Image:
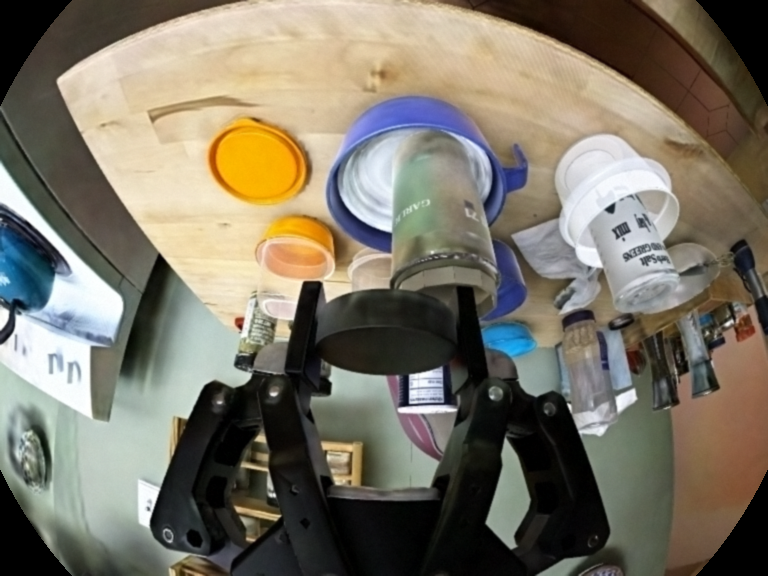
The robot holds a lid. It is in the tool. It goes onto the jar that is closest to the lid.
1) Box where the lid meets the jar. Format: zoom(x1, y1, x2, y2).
zoom(200, 136, 640, 576)
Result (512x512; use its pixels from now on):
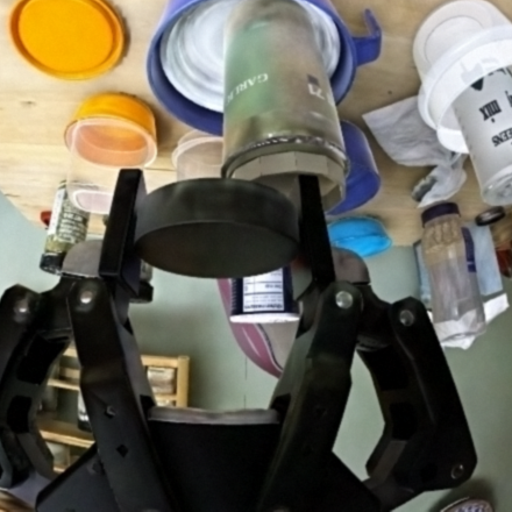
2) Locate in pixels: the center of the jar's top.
(287, 200)
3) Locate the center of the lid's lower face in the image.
(217, 219)
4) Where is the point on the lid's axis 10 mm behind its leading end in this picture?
(216, 249)
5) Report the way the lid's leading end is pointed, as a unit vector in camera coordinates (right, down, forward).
[0.02, -0.84, 0.54]
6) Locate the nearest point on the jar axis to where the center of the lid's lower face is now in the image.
(290, 233)
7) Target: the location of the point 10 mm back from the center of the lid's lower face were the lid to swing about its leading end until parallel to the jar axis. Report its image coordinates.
(216, 250)
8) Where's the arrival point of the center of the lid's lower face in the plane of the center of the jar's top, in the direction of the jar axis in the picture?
(218, 184)
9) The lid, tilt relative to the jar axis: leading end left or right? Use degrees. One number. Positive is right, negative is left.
-1
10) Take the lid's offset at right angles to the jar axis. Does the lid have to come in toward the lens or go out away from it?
out
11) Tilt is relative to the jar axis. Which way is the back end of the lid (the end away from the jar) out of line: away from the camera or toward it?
Toward it
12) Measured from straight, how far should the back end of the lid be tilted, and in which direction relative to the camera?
4°, away from the camera
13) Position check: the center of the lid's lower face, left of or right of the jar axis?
left
